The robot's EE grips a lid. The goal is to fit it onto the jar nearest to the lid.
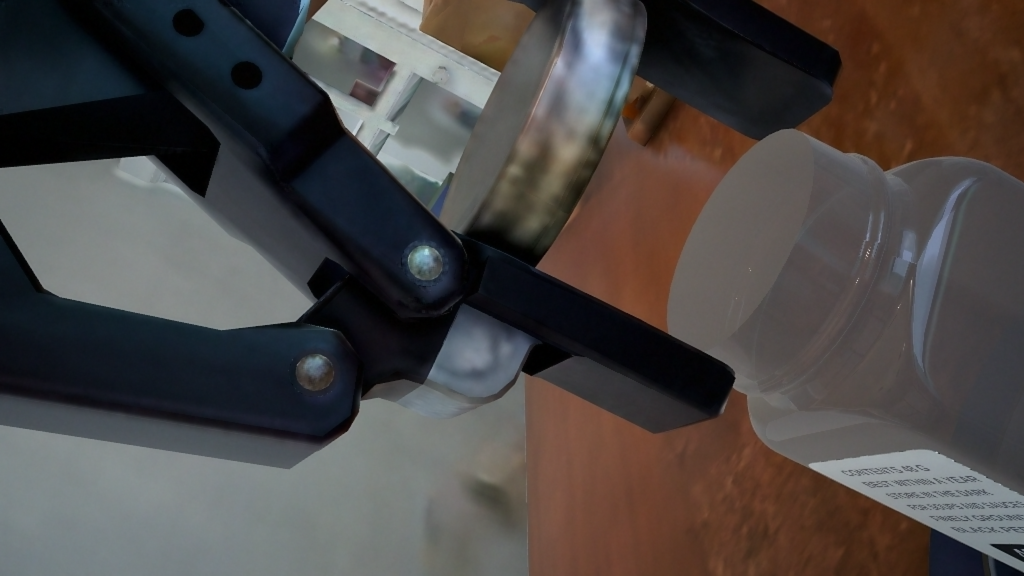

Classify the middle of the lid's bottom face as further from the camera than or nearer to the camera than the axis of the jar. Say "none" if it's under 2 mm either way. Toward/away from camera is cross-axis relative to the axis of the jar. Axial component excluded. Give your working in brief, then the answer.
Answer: Leading end at (567, 149), jar at (735, 239)
Gap along the axis ≈ 28.4 mm
Pushed straight on, it lands at (734, 237)
Its miss has a component of 1.5 px further from the camera
Scale that way ≈ 2.6 px/mm
Offset = 1.5 / 2.6 = 0.6 mm
Final answer: none
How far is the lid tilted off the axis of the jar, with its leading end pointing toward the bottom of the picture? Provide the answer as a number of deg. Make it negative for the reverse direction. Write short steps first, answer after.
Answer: Leading end at (567, 149)
10 mm back along its center line: (504, 117)
If it were straight, that would be at (506, 116)
The difference has a component of 1.7 px toward the bottom of the picture
At about 7.25 px/mm, that's 1.7 / 7.25 = 0.2 mm
Its rear end leans asin(0.2 / 10) = 1° that way, so its leading end points toward the top of the picture
Final answer: -1
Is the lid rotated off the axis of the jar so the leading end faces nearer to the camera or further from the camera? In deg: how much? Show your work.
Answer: If it were straight, the lid would be seen about 76° from end-on
It's seen about 79° from end-on
Its rear end leans 79 - 76 = 3° further from the camera, so its leading end points nearer to the camera
Final answer: nearer, 3°
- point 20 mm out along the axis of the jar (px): (618, 178)
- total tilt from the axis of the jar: 3°
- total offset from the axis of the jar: 0.6 mm
